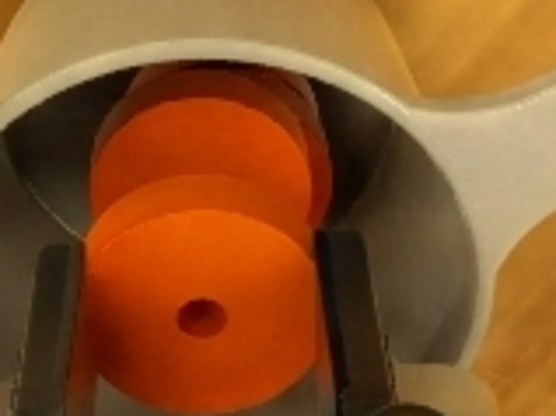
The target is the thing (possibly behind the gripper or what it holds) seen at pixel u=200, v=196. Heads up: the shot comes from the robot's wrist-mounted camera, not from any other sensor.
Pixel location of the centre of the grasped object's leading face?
(200, 277)
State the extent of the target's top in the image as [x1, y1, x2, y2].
[88, 99, 311, 284]
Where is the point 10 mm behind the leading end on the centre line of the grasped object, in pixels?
(201, 319)
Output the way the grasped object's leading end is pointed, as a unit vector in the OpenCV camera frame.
[0.01, -0.56, 0.83]
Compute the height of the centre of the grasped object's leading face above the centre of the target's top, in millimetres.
24.9 mm
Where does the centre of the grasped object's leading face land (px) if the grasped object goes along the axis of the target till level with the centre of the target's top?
(198, 186)
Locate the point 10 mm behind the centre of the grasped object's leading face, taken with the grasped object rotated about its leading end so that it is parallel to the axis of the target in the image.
(201, 319)
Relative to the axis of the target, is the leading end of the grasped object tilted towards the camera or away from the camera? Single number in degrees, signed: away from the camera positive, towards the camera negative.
+0.4
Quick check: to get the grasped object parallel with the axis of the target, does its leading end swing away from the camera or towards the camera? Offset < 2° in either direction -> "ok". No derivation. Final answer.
ok
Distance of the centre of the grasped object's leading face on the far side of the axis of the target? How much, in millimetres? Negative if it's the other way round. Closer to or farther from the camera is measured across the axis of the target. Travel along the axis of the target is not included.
-1.9
